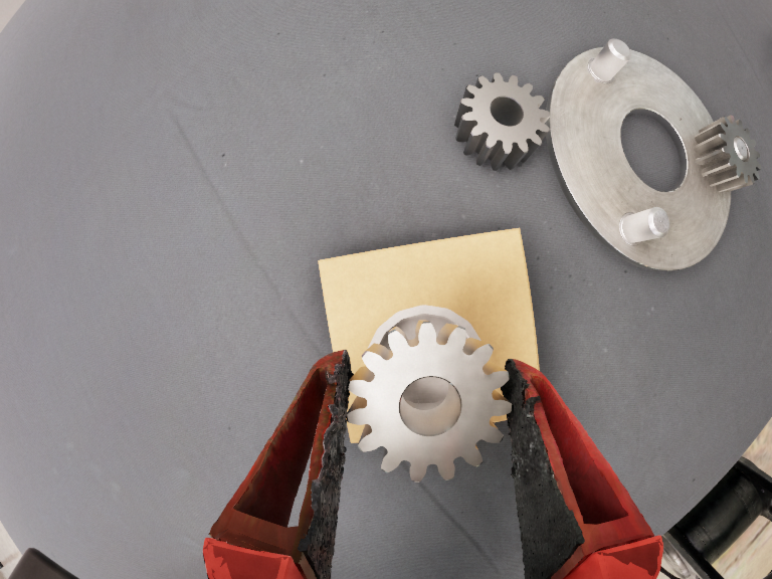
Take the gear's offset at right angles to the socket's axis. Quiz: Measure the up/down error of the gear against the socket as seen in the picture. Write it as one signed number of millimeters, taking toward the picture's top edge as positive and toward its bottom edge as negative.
+2.0 mm
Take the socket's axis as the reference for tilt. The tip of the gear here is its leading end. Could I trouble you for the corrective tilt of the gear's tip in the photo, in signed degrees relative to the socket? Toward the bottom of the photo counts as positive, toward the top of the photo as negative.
-5°
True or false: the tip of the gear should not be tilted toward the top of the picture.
False
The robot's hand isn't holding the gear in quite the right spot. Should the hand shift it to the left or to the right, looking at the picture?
It should shift it to the right.
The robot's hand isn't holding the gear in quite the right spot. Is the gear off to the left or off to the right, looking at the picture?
It's off to the left.
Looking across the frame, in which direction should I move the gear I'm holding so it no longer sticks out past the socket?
To the right.
